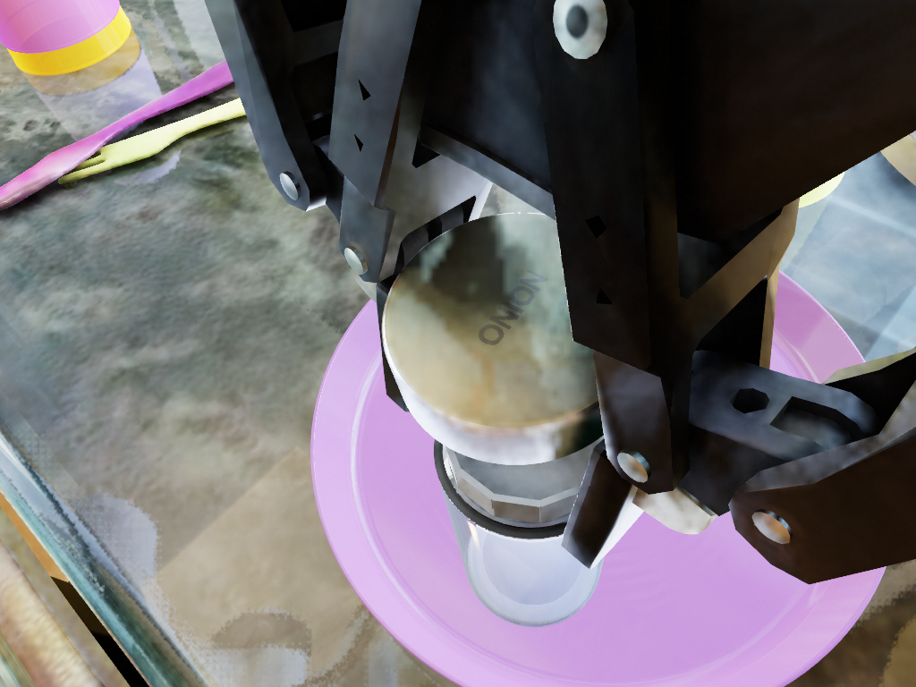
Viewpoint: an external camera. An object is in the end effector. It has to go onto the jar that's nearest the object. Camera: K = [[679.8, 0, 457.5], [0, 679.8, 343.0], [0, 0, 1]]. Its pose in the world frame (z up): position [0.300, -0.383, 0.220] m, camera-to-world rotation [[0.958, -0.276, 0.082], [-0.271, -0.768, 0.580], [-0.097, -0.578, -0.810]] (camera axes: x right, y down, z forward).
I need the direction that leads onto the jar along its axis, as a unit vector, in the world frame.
[0.00, 0.00, -1.00]
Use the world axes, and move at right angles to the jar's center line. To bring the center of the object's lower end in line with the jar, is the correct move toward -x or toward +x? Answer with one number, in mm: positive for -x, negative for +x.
-2
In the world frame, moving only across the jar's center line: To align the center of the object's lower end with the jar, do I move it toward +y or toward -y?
+y
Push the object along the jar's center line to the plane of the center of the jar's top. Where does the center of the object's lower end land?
x=520, y=429
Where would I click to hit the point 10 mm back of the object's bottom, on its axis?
x=513, y=318
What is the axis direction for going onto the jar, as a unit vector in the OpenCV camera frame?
[0.10, 0.58, 0.81]
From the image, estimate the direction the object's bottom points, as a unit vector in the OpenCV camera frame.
[0.13, 0.54, 0.83]
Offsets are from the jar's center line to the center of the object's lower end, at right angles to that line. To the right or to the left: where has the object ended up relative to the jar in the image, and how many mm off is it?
To the left, 2 mm
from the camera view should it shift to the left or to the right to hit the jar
to the right
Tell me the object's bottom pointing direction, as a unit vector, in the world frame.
[0.04, 0.03, -1.00]
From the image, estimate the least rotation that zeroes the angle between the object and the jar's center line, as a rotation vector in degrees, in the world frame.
[-2, 3, 0]
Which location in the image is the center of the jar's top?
x=528, y=422
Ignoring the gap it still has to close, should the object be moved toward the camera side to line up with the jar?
No
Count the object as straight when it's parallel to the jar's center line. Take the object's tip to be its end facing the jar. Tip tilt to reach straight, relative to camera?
2.5° toward the camera.
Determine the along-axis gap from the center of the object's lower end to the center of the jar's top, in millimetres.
29 mm
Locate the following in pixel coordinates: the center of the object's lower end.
x=517, y=350
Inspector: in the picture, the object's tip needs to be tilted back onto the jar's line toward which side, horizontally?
Left
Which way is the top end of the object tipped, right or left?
It's tipped left.
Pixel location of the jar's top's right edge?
x=617, y=420
